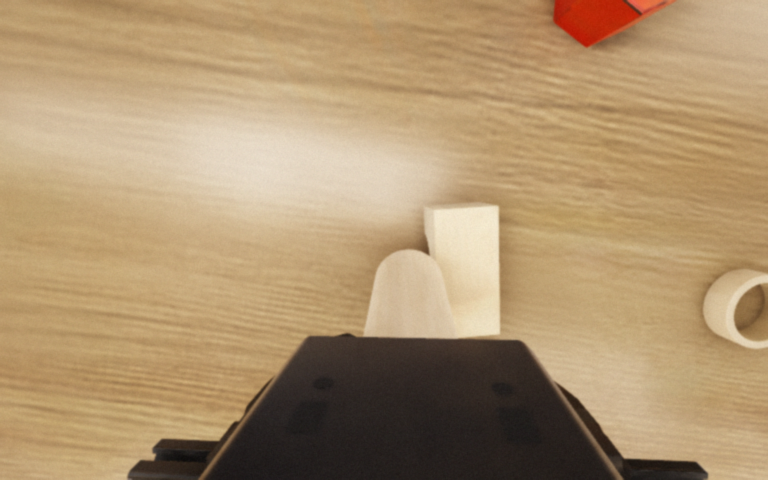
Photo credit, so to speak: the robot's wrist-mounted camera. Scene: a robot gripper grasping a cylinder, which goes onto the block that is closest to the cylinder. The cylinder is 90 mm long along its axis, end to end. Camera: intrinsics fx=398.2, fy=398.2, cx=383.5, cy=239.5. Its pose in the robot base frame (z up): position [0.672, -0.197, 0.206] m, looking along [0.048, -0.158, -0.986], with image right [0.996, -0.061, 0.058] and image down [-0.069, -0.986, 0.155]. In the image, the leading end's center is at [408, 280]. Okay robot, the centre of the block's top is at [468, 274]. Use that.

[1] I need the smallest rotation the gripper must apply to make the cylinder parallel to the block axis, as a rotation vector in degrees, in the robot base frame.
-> [-7, 7, 0]
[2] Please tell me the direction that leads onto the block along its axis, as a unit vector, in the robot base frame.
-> [0.00, 0.00, -1.00]
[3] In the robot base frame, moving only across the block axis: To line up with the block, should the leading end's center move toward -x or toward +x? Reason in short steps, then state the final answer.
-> Move to the right ≈ 28.2 mm, along [1.00, -0.06, 0.00]
Move toward the bottom of the picture ≈ -1.3 mm, along [-0.06, -1.00, 0.00]
x: 28.2 × 1.0 + -1.3 × -0.06 = 28.3 mm
Answer: +x
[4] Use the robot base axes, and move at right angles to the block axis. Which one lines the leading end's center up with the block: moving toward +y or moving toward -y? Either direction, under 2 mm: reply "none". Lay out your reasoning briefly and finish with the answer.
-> Move to the right ≈ 28.2 mm, along [1.00, -0.06, 0.00]
Move toward the bottom of the picture ≈ -1.3 mm, along [-0.06, -1.00, 0.00]
y: 28.2 × -0.06 + -1.3 × -1.0 = -0.4 mm
Answer: none
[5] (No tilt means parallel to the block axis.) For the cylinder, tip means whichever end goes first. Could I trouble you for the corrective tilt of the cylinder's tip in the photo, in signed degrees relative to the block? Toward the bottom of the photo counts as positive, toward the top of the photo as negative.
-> +7°
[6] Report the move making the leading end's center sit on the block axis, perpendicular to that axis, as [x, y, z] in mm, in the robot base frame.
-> [28.3, -0.4, 0.0]
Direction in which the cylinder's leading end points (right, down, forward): [0.05, -0.28, 0.96]
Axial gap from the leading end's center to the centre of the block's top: 5.5 mm
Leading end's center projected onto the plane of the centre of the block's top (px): [407, 277]
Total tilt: 9°
